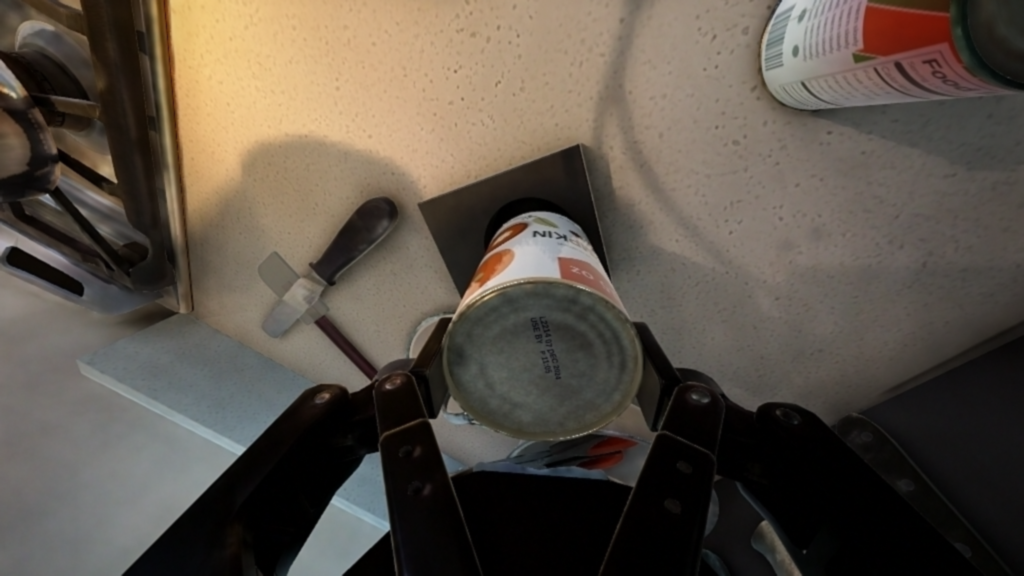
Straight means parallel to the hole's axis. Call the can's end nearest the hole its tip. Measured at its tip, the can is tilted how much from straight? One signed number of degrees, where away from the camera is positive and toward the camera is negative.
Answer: +5°

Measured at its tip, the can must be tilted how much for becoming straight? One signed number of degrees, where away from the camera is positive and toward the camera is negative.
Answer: -5°

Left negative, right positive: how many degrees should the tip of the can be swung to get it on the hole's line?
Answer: 6°

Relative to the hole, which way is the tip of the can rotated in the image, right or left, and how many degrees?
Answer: Left, 6 degrees

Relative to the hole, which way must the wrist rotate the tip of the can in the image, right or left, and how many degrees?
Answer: Right, 6 degrees

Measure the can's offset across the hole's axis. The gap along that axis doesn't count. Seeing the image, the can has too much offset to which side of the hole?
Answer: The right

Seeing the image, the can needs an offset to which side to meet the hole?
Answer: The left
